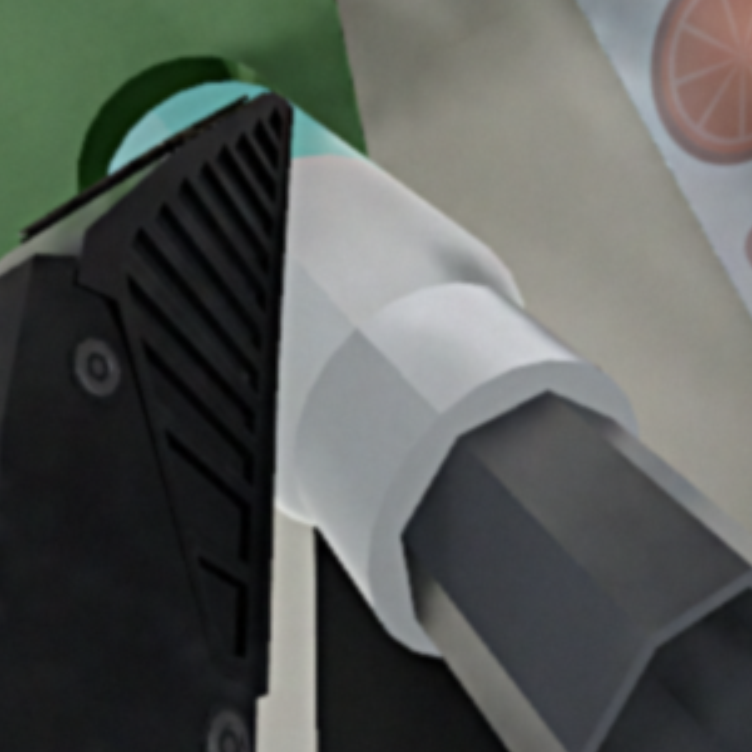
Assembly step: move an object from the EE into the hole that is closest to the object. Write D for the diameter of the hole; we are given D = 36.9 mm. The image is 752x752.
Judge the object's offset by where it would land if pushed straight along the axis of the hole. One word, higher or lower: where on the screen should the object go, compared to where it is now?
higher

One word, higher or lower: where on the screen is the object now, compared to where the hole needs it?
lower

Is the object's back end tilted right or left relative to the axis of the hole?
Right

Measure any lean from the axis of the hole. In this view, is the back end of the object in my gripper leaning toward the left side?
No

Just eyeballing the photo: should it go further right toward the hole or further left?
It should go further left.

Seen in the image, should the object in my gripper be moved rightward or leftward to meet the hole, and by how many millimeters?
Leftward, 1.4 mm

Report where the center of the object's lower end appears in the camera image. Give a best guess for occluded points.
(211, 188)

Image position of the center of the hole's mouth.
(194, 169)

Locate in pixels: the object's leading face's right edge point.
(312, 172)

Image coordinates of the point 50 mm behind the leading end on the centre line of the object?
(363, 351)

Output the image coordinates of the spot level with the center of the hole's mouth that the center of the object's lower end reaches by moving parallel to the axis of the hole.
(202, 178)
